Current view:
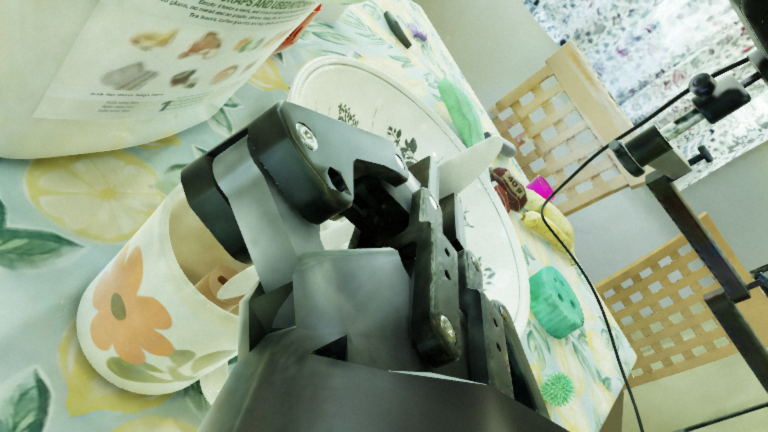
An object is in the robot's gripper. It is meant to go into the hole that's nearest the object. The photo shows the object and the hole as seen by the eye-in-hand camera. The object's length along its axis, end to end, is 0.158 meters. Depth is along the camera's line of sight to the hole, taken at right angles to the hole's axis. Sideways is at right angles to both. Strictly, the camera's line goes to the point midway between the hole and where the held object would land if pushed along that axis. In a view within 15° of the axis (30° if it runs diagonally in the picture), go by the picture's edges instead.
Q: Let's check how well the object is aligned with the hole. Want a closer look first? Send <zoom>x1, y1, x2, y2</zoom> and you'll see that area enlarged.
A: <zoom>160, 210, 300, 350</zoom>
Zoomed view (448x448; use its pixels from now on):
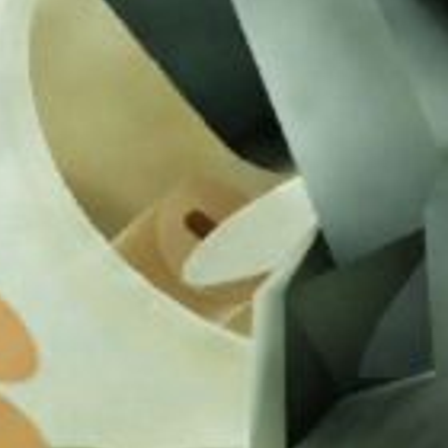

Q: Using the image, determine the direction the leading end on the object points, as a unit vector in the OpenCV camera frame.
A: [-0.81, 0.42, 0.41]

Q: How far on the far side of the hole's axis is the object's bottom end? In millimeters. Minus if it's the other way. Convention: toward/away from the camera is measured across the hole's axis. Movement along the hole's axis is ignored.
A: -18.3

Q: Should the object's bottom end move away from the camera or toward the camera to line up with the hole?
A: Away

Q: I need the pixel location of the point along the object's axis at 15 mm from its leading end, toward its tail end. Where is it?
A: (251, 243)

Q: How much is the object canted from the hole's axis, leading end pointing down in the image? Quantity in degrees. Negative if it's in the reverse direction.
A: -9

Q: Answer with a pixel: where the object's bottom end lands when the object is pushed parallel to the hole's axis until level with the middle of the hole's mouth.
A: (153, 304)

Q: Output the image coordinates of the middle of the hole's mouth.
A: (218, 239)

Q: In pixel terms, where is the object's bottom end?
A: (185, 277)

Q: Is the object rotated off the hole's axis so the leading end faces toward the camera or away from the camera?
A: Toward

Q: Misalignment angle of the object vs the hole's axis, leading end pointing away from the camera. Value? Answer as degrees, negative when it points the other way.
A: -5
